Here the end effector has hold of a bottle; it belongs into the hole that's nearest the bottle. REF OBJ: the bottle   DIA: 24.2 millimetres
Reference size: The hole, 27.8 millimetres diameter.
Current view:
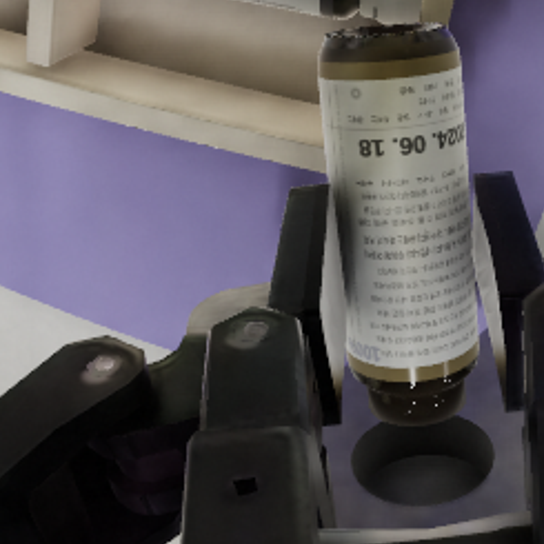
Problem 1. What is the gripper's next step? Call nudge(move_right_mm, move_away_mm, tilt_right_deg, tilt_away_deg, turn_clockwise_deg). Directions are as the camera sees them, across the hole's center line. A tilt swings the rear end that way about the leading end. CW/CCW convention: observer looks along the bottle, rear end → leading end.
nudge(0.1, -1.8, 0, -10, 0)
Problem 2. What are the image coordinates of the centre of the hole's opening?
(422, 456)
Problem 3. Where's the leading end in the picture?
(417, 401)
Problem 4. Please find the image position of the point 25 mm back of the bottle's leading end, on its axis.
(407, 281)
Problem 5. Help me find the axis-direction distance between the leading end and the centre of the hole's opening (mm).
13
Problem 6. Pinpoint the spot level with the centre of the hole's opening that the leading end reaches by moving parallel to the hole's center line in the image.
(421, 450)
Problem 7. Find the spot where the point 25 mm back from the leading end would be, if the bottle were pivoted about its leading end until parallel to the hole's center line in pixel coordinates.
(408, 291)
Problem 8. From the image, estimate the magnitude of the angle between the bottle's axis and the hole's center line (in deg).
10
